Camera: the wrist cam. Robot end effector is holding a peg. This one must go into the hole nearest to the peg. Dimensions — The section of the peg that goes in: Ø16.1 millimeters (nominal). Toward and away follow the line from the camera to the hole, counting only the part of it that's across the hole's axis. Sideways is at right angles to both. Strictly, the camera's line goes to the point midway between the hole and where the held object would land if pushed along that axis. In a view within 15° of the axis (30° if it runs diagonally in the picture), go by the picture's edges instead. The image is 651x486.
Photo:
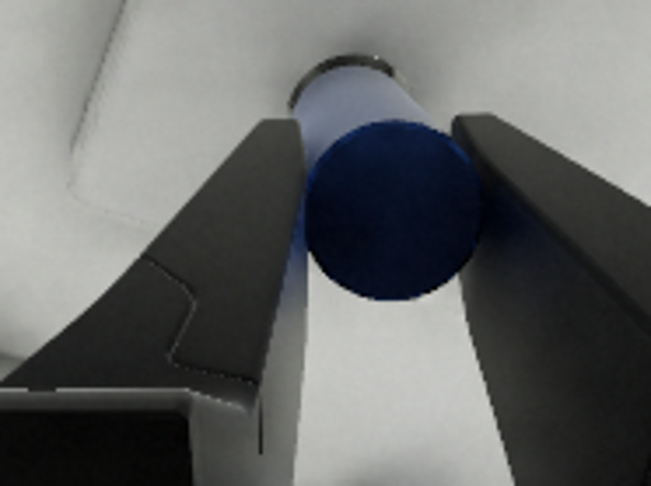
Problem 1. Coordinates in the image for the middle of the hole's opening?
(351, 114)

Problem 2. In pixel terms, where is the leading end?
(352, 126)

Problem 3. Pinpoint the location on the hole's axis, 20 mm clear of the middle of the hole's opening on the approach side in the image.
(377, 187)

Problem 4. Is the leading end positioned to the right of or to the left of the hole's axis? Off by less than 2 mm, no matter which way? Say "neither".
neither

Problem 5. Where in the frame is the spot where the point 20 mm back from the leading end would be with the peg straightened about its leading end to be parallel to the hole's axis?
(379, 202)

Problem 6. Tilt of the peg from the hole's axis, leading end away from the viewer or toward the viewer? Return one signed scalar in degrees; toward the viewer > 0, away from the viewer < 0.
-18

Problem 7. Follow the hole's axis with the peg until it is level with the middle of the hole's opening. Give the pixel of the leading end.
(349, 116)

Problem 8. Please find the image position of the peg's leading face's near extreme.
(331, 68)

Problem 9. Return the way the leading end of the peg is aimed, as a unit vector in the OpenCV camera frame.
[0.02, -0.15, 0.99]
